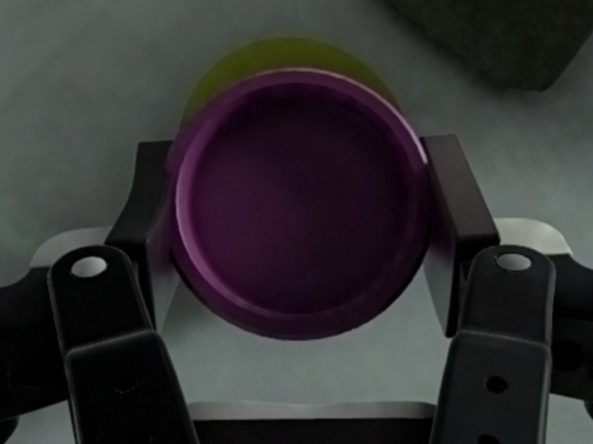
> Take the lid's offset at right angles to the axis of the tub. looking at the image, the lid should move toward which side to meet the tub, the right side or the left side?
the right side

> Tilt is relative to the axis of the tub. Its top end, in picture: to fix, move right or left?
right

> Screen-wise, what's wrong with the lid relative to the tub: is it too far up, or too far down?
It's too far down on the screen.
